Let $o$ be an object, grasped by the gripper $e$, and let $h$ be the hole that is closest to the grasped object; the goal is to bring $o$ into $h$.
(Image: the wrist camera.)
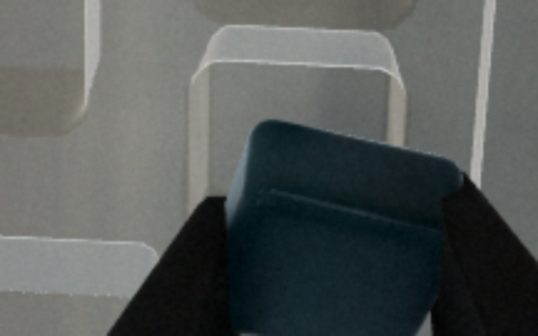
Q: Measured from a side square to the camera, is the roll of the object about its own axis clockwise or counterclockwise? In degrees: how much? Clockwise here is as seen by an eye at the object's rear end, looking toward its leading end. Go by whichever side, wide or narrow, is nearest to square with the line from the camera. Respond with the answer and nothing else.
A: 15 deg clockwise
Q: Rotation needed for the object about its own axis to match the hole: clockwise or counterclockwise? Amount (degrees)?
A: 13 deg counterclockwise
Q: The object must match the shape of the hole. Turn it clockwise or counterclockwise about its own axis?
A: counterclockwise
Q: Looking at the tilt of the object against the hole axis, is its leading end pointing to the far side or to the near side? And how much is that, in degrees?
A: 19 deg to the near side
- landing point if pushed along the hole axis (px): (332, 166)
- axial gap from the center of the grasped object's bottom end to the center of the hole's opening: 6.3 mm
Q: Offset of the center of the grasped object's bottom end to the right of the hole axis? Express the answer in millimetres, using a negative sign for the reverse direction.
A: 3.8
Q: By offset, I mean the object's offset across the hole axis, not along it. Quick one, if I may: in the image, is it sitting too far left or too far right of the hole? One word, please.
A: right
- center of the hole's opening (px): (294, 170)
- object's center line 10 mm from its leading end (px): (330, 289)
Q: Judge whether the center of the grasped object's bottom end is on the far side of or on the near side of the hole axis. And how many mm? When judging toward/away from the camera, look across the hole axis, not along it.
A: 0.7 mm to the near side
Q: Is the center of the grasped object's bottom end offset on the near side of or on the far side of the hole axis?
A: near side
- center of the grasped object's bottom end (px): (332, 199)
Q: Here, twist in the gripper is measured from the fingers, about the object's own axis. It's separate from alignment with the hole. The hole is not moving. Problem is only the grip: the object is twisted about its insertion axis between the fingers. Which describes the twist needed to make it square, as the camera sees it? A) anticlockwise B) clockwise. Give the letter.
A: A
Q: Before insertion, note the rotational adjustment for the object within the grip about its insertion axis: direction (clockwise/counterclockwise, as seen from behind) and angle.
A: Counterclockwise, 17°
